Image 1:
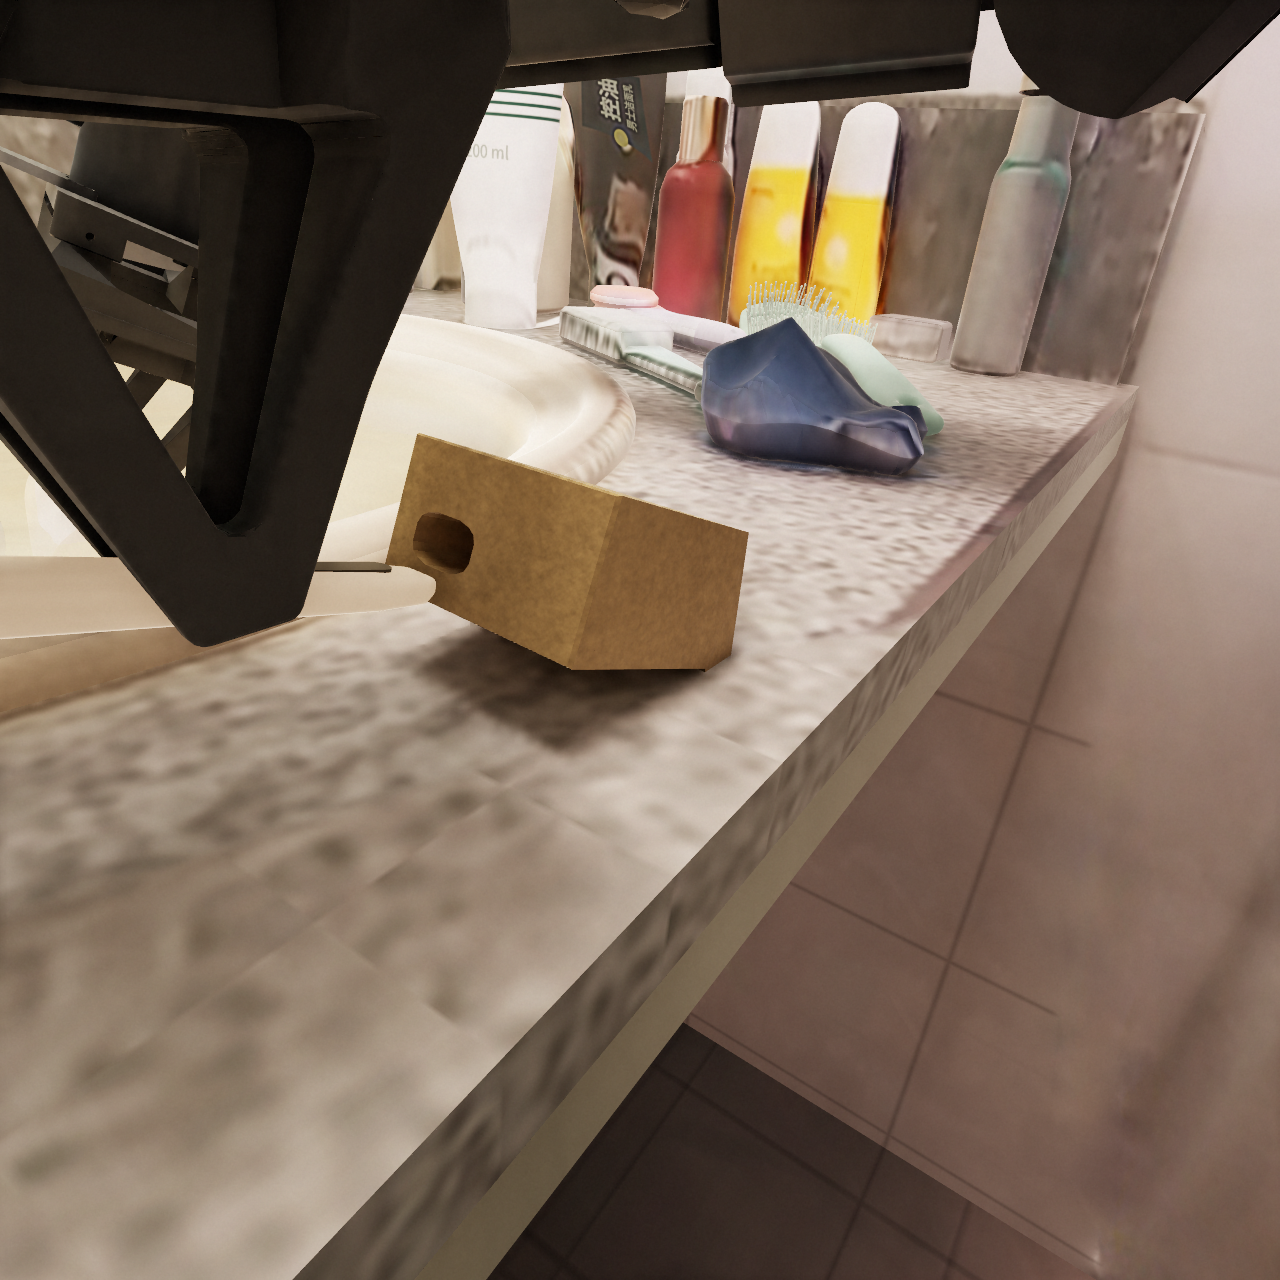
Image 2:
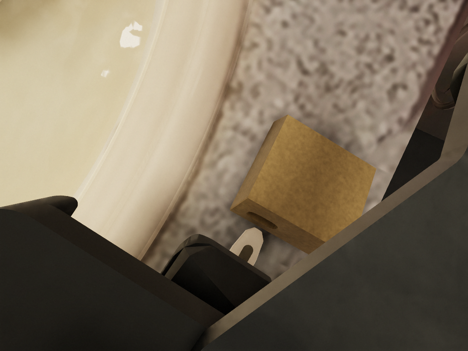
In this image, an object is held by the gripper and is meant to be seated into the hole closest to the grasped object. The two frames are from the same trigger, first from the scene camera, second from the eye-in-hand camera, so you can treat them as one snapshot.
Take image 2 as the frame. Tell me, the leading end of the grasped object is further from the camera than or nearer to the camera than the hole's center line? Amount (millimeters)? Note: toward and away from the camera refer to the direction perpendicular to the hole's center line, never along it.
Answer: 7 mm further
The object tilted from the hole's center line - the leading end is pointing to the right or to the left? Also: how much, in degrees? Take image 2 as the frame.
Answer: 6° right
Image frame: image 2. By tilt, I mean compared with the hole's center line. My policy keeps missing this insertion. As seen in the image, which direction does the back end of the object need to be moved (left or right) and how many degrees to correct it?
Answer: Right, 6 degrees
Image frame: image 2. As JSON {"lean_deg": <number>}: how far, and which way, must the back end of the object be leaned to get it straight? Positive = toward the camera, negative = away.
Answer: {"lean_deg": 6}
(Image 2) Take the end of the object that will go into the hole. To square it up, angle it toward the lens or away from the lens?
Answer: Away from the lens
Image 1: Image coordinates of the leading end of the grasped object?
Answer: (428, 584)
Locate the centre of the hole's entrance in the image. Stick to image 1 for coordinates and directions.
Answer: (442, 542)
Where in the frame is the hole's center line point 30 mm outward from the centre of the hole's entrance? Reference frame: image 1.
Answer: (281, 517)
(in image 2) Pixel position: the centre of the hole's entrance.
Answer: (261, 220)
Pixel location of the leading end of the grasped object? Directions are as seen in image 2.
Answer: (257, 229)
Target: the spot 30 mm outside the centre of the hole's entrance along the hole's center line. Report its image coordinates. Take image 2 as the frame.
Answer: (231, 287)
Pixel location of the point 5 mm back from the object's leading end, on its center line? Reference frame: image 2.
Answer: (252, 239)
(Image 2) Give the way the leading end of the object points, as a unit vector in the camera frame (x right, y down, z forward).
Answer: [0.52, -0.81, 0.26]
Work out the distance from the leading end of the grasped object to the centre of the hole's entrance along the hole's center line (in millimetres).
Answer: 2
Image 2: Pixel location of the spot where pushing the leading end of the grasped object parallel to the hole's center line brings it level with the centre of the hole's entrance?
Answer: (260, 224)
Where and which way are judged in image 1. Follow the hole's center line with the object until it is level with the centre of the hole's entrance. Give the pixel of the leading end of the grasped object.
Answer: (439, 586)
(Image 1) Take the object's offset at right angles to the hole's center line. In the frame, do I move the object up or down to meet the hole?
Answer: up
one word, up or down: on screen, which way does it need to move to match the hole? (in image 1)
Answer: up
